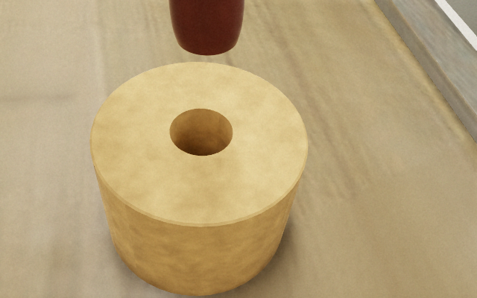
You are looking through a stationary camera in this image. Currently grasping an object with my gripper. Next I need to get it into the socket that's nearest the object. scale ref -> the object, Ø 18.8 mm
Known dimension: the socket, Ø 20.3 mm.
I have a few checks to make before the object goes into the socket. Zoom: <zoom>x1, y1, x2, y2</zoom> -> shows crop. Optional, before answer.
<zoom>100, 0, 360, 260</zoom>
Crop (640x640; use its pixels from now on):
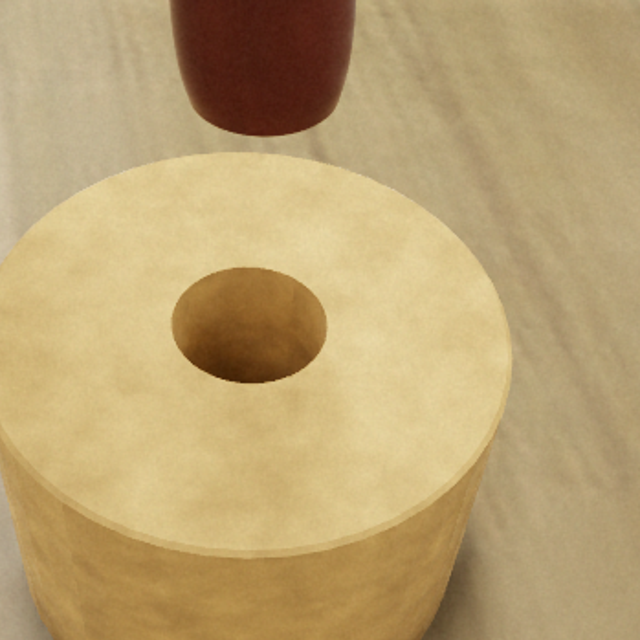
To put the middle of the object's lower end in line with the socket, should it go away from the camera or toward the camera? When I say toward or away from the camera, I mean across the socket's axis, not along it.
toward
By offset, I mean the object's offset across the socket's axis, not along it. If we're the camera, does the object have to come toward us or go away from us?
toward us
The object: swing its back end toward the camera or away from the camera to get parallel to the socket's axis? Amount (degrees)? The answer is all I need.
5° toward
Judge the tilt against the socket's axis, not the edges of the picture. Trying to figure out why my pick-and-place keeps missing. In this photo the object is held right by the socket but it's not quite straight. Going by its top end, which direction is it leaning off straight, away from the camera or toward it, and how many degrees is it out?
Away from the camera, 5°
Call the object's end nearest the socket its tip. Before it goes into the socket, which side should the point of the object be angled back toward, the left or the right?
It should be angled back toward the left.
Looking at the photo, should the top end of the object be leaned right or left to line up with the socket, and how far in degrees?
Right, 3°
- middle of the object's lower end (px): (264, 96)
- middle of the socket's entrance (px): (249, 322)
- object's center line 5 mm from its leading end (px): (263, 55)
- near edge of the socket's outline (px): (247, 383)
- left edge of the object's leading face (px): (186, 95)
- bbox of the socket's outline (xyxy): [171, 267, 327, 383]
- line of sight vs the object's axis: 57°
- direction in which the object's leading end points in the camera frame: [-0.04, 0.70, 0.72]
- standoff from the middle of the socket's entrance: 35.0 mm
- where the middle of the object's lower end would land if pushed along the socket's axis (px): (254, 313)
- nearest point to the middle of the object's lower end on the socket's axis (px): (258, 105)
